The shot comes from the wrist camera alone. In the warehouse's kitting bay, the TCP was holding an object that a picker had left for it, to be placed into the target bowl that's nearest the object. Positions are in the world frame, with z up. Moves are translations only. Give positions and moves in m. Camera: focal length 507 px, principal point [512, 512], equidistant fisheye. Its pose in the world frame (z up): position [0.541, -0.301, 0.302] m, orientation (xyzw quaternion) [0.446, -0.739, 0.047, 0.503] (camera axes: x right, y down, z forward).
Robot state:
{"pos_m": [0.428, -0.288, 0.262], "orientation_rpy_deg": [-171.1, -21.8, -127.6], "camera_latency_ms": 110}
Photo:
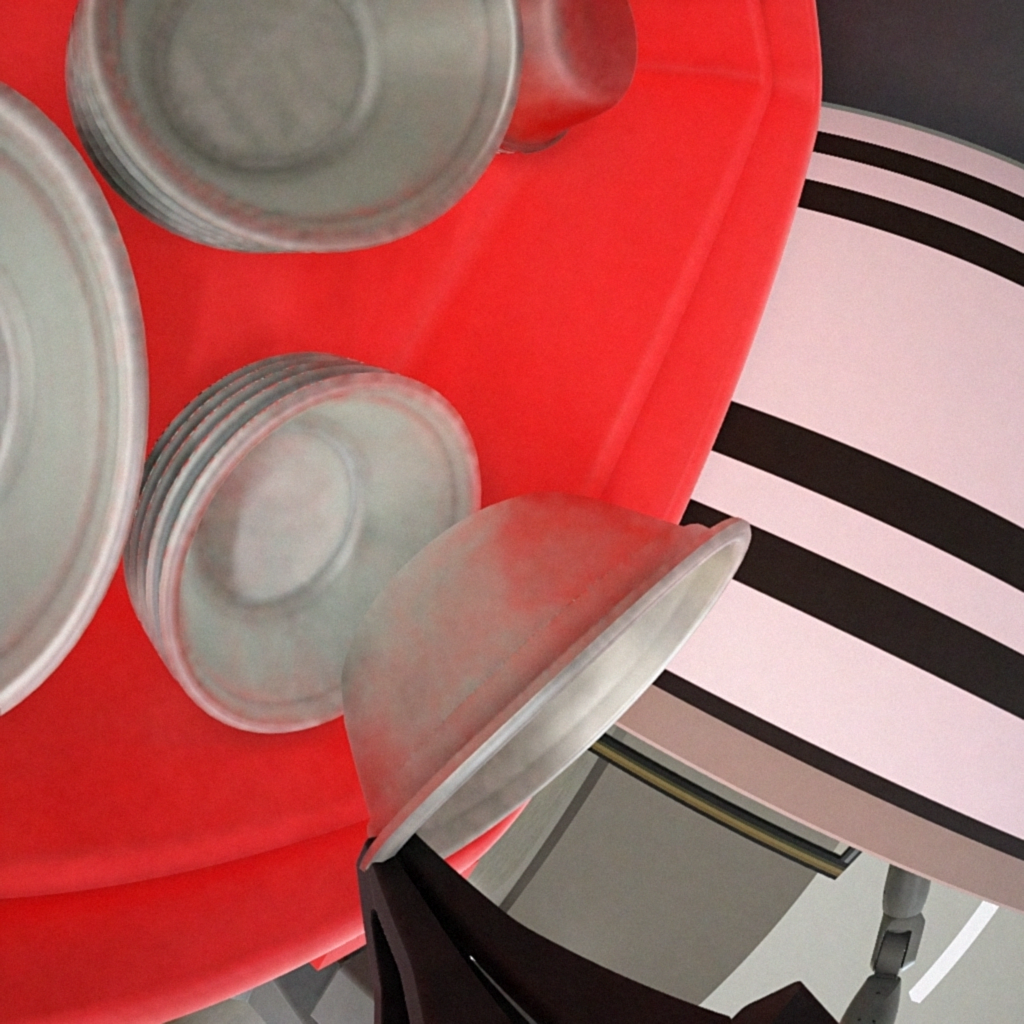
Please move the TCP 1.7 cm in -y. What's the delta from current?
[0.000, -0.017, 0.000]
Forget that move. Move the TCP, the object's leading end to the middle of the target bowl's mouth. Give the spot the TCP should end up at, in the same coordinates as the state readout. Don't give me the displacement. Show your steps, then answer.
Now at [0.428, -0.288, 0.262]
Move by [-0.002, 0.013, -0.044]
x: 0.428 - 0.002 = 0.426
y: -0.288 + 0.013 = -0.275
z: 0.262 - 0.044 = 0.218
Answer: [0.426, -0.275, 0.218]
